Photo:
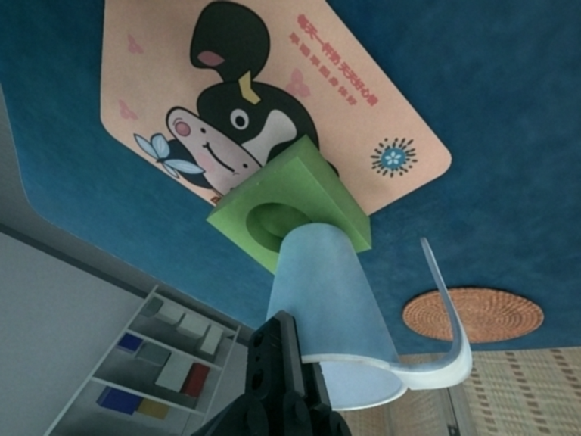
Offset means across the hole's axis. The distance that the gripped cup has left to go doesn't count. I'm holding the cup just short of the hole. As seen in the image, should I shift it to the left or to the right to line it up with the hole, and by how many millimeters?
To the left, 35 mm

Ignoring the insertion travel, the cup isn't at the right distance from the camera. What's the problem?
It's too far from the camera.

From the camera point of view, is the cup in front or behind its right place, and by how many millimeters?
Behind, 2 mm

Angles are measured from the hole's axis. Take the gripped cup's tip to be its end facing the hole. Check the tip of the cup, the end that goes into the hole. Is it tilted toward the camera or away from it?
Away from it

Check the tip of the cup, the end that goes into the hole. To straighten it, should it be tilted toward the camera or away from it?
Toward the camera

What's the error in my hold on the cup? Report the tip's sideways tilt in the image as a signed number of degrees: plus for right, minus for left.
-10°

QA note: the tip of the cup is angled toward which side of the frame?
Left

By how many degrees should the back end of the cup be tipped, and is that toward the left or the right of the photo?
10°, toward the left.
